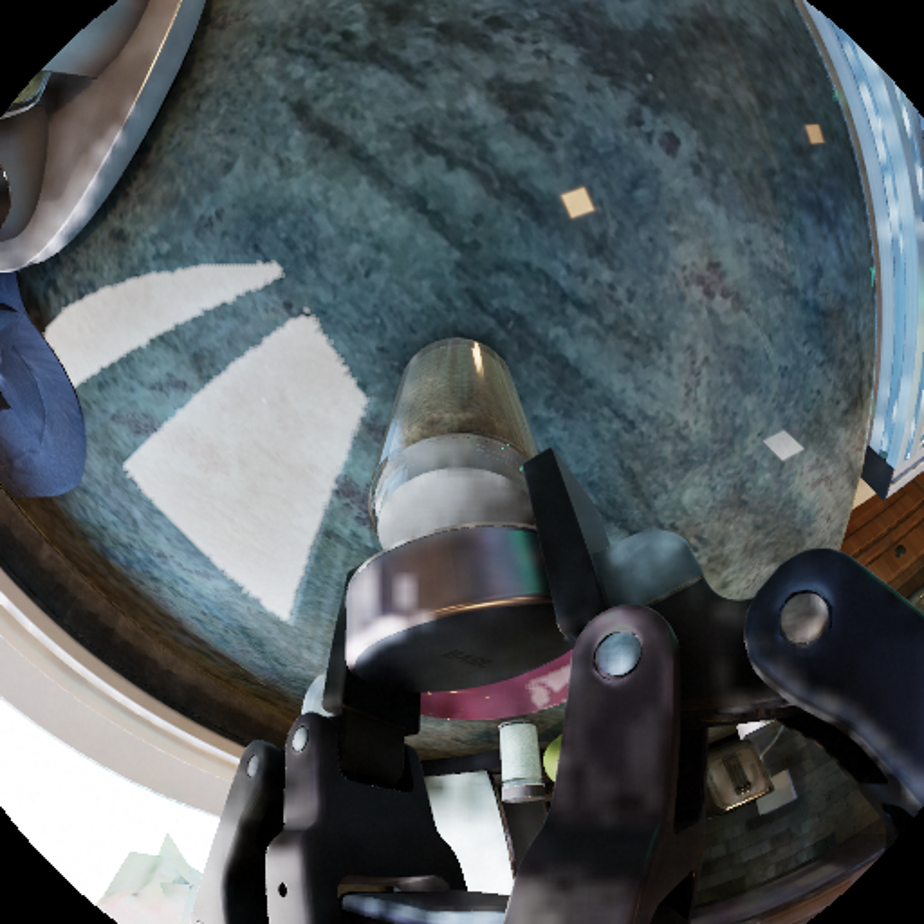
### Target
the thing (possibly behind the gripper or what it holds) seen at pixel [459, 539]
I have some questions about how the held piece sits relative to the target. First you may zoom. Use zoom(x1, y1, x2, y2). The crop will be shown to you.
zoom(330, 380, 640, 690)
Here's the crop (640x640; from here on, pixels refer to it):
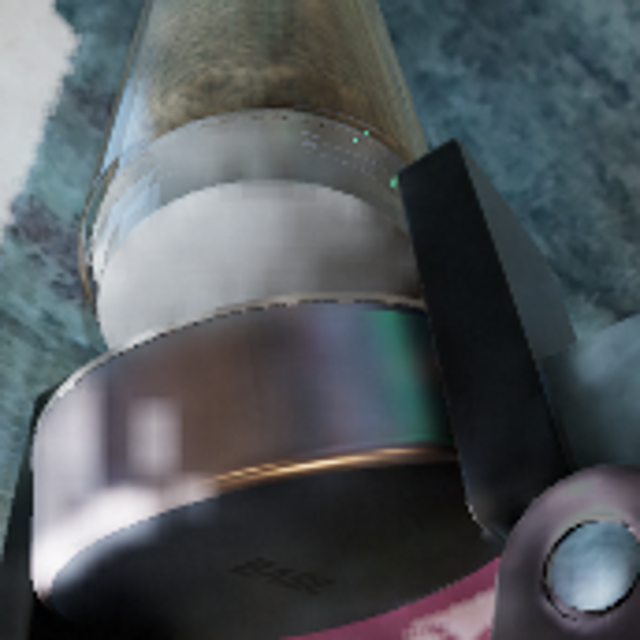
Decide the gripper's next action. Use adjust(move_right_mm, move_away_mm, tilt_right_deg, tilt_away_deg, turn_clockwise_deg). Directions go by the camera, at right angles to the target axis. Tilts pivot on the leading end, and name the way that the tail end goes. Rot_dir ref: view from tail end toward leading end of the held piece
adjust(-0.4, -0.3, -10, -9, 0)
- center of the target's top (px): (267, 328)
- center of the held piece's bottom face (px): (272, 437)
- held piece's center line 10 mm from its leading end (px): (293, 533)
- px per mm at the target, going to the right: 9.4
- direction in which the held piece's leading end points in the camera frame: [-0.18, -0.67, 0.72]
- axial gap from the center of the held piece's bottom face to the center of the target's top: 14 mm
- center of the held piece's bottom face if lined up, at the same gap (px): (268, 435)
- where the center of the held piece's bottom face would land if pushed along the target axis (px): (271, 330)
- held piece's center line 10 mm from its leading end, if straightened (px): (274, 526)
